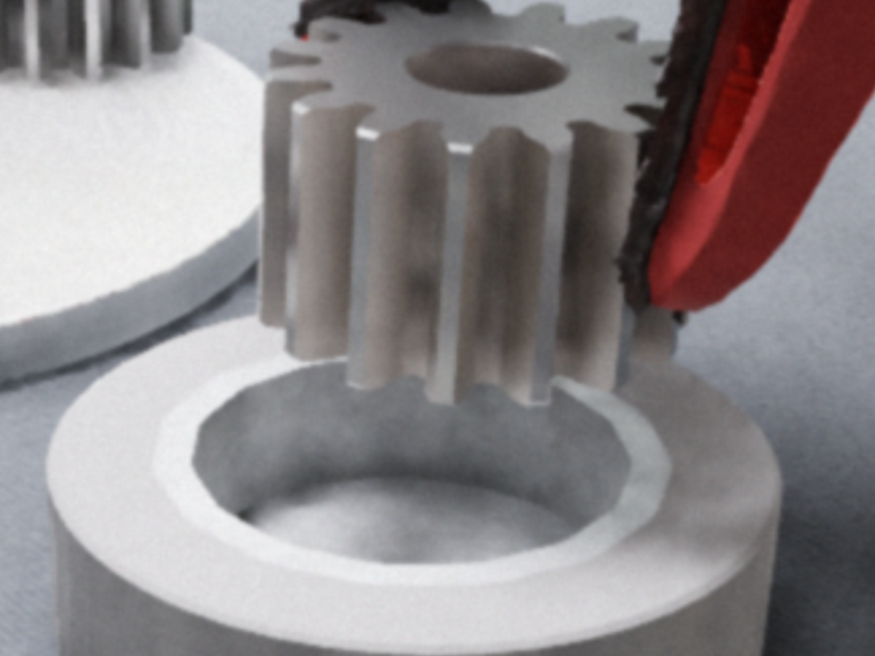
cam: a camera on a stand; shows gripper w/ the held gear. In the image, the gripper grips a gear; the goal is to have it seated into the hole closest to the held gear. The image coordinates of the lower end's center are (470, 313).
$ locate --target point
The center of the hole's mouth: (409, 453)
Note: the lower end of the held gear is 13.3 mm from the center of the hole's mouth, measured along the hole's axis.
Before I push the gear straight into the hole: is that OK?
Not yet. Shift the gear 5.3 mm to the left and 5.3 mm nearer to the camera. Then guide it straight in.
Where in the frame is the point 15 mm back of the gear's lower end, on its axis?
(479, 172)
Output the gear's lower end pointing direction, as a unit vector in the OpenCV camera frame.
[0.01, 0.86, 0.51]
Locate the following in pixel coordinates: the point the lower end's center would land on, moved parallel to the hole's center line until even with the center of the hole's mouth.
(463, 431)
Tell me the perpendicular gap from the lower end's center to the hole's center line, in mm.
7.5
